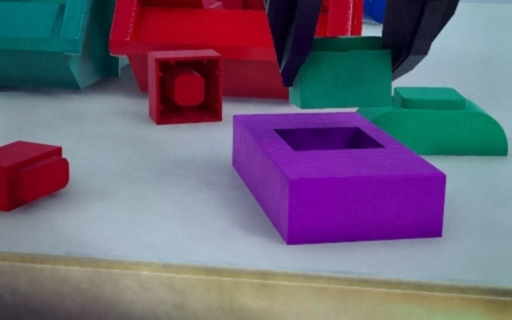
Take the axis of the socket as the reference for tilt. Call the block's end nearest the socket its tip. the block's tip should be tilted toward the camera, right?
no

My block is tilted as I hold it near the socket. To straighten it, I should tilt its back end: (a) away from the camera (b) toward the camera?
b

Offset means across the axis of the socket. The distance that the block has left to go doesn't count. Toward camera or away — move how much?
6.2 mm toward the camera.

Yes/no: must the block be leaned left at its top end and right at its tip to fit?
no

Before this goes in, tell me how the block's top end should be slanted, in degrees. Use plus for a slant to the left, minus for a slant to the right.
-3°

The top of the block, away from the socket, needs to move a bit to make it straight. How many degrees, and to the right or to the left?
3° to the right

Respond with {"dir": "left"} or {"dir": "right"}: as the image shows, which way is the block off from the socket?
{"dir": "right"}

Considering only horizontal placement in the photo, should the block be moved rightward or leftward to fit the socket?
It should be moved leftward.
